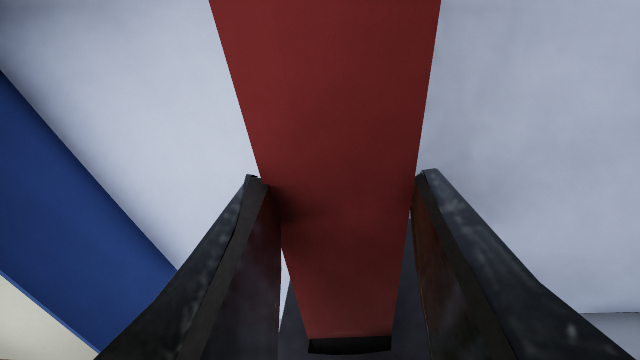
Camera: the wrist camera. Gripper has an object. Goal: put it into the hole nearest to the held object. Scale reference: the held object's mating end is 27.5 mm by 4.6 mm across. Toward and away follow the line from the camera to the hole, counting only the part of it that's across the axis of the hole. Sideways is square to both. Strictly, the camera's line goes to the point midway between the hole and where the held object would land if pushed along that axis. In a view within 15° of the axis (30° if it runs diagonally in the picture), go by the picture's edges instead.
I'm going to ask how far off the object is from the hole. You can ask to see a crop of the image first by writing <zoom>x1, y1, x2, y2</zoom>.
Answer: <zoom>90, 20, 430, 360</zoom>
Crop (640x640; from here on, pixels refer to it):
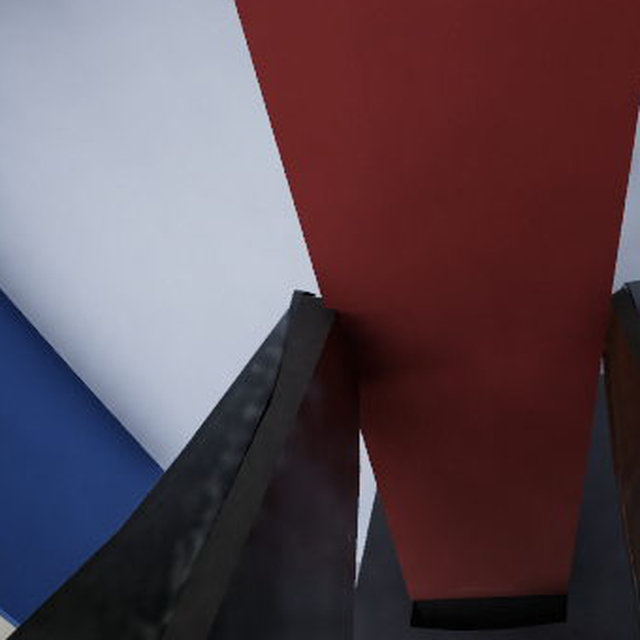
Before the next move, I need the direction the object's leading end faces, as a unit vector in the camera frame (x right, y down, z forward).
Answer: [0.08, 0.59, 0.80]
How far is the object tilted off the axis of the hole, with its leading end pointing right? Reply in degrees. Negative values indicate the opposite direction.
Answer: -7
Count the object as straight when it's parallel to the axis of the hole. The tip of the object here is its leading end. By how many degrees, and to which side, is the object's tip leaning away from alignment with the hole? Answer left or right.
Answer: 7 degrees, left
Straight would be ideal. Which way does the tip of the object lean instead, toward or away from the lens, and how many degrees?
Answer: Away from the lens, 17°
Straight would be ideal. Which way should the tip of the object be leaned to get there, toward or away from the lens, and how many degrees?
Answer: Toward the lens, 17°
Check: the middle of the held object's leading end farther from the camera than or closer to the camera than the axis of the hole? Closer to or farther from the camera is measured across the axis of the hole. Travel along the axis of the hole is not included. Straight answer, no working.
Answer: Closer
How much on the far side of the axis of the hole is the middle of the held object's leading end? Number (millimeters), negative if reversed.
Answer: -0.9
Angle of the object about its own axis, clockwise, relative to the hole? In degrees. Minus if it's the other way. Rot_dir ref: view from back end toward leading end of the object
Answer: -6
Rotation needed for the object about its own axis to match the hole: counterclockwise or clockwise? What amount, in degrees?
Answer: Clockwise, 6°
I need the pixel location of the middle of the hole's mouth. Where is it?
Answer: x=487, y=613
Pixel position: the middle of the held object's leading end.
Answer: x=487, y=586
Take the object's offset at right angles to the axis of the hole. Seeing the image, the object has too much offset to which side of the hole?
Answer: The right
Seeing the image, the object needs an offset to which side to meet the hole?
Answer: The left
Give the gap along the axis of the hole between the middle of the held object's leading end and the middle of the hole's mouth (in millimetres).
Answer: 8.5 mm
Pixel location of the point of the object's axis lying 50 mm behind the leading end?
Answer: x=475, y=458
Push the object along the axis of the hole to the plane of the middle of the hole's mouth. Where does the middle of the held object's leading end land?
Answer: x=499, y=611
